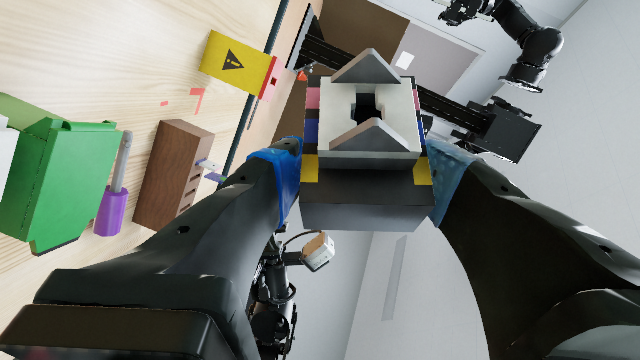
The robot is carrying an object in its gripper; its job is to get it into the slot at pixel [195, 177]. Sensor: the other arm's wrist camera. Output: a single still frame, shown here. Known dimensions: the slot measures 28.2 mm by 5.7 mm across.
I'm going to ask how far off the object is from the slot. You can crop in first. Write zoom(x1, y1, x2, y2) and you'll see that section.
zoom(160, 100, 260, 200)
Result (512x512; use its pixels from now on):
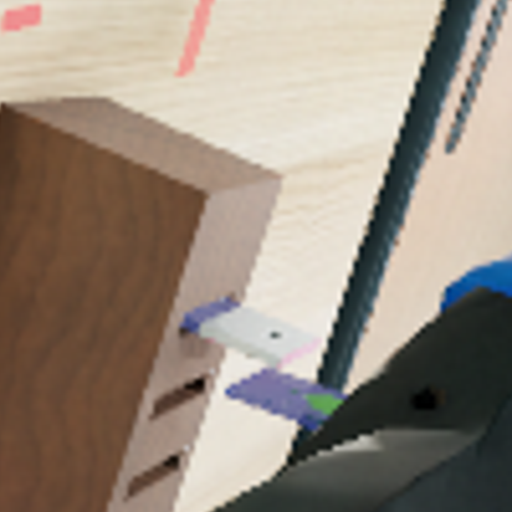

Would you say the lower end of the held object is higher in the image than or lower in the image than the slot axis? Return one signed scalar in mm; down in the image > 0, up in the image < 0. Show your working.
Leading end at [245, 380], slot at [180, 396]
Gap along the axis ≈ 14.6 mm
Pushed straight in, it lands at [194, 358]
Its miss has a component of 40.8 px up in the image
Scale that way ≈ 3.83 px/mm
Offset = 40.8 / 3.83 = 10.7 mm
So: -10.7

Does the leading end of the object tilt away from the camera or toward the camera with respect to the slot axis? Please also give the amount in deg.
away, 1°

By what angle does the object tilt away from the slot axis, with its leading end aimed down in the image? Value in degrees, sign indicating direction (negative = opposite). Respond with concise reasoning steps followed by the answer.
Leading end at [245, 380]
20 mm back along its center line: [317, 406]
If it were straight, that would be at [316, 410]
The difference has a component of 3.9 px up in the image
At about 3.82 px/mm, that's 3.9 / 3.82 = 1.0 mm
Its tail end leans asin(1.0 / 20) = 3° that way, so its leading end points down in the image
So: 3
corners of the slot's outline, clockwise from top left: [157, 398], [208, 373], [201, 394], [150, 421]
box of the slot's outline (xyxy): [150, 373, 208, 421]
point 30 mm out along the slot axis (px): [285, 441]
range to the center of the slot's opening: 43.4 cm
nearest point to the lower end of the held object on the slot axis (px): [231, 418]
